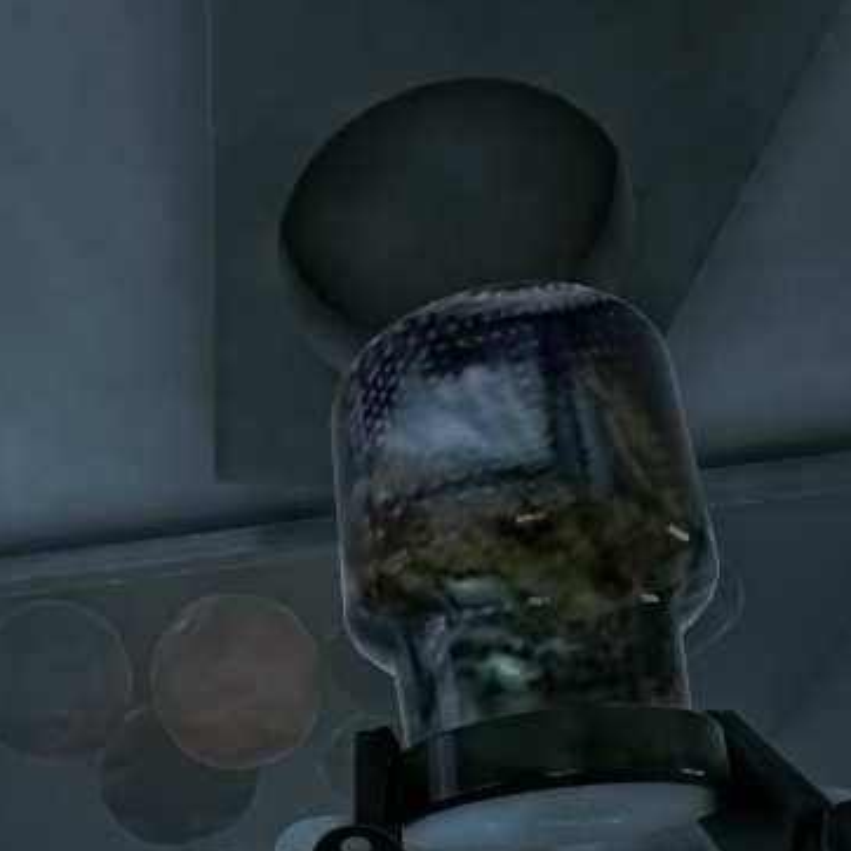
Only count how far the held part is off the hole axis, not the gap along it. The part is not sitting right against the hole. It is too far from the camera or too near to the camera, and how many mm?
Too far from the camera, by 18 mm.

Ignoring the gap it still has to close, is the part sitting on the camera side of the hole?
No

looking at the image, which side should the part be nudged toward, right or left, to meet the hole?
left

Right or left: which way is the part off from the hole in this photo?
It's off to the right.

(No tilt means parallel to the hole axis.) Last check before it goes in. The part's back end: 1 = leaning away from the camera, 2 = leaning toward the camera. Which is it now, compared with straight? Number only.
1
